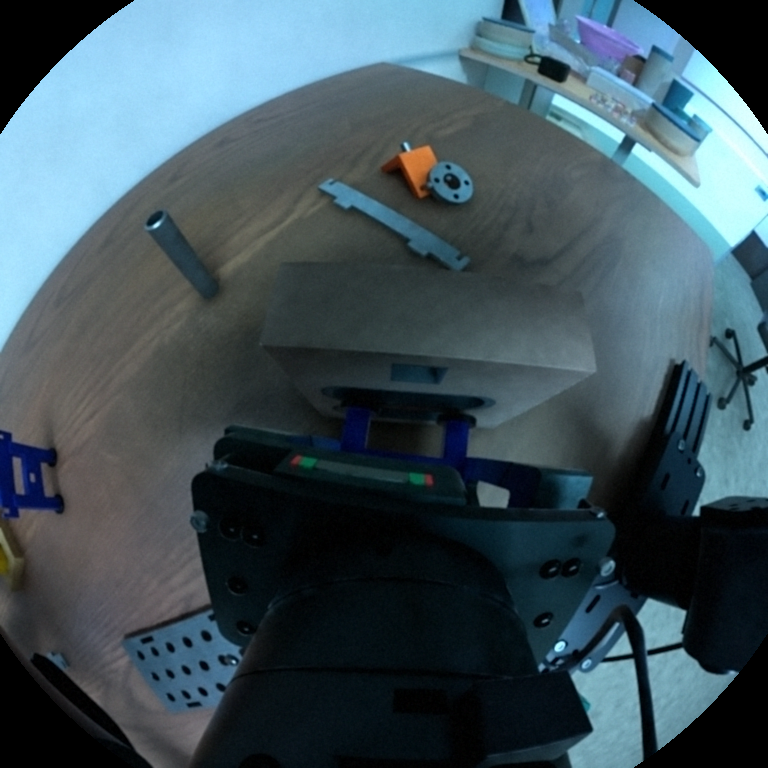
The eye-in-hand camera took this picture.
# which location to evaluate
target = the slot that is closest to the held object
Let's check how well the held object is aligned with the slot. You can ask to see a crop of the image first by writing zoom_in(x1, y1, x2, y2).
zoom_in(230, 280, 510, 560)
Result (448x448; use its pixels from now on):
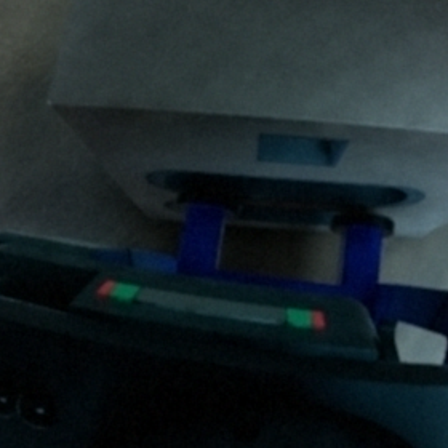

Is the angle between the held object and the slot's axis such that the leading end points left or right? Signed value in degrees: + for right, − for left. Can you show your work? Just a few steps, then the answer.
Leading end at (286, 210)
20 mm back along its center line: (278, 270)
If it were straight, that would be at (282, 270)
The difference has a component of 3.8 px left
At about 3.08 px/mm, that's 3.8 / 3.08 = 1.2 mm
Its back end leans asin(1.2 / 20) = 3° that way, so its leading end points right
Answer: 3

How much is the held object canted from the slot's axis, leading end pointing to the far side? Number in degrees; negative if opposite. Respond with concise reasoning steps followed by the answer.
If it were straight, the held object would be seen about 78° from end-on
It's seen about 77° from end-on
Its back end leans 78 - 77 = 1° to the near side, so its leading end points to the far side
Answer: 1

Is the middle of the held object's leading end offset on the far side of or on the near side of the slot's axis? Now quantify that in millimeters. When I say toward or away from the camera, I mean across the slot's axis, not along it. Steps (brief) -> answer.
Leading end at (286, 210), slot at (286, 190)
Gap along the axis ≈ 3.7 mm
Pushed straight in, it lands at (286, 200)
Its miss has a component of 9.2 px to the far side
Scale that way ≈ 0.75 px/mm
Offset = 9.2 / 0.75 = 12.3 mm
Answer: far side, 12.3 mm
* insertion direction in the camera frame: [0.08, -0.95, 0.29]
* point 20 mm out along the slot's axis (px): (283, 254)
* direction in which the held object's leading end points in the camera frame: [0.14, -0.95, 0.29]
